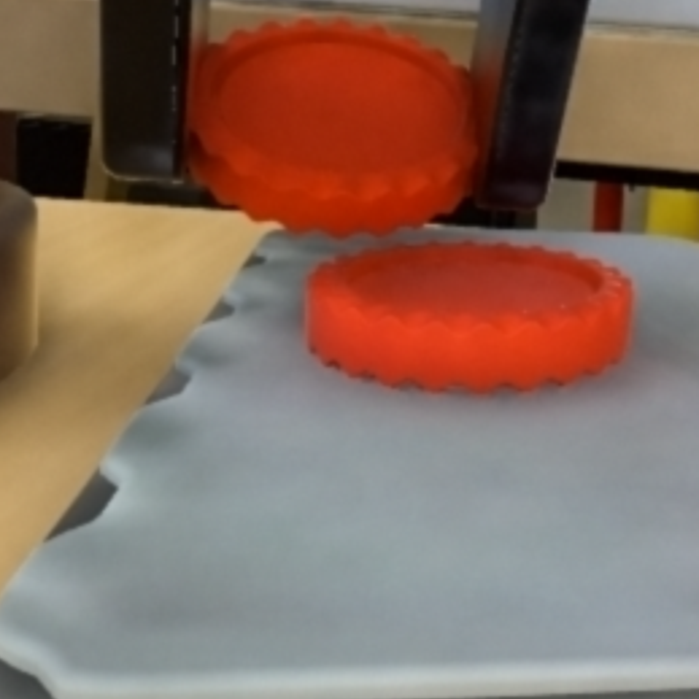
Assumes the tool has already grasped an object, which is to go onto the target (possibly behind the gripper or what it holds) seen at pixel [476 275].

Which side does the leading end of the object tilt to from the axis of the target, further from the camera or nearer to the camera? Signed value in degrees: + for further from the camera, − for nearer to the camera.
29

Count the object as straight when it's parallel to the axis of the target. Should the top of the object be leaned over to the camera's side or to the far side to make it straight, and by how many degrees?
To the far side, 29 degrees.

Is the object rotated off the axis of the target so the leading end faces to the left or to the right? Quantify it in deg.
left, 5°

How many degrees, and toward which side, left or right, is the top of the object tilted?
5 degrees, right

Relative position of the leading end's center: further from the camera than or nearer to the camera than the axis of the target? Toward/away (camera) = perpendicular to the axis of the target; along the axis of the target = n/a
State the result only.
further
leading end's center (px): [338, 142]
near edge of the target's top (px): [485, 323]
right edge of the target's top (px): [632, 277]
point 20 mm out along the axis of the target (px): [486, 77]
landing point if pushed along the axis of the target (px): [335, 236]
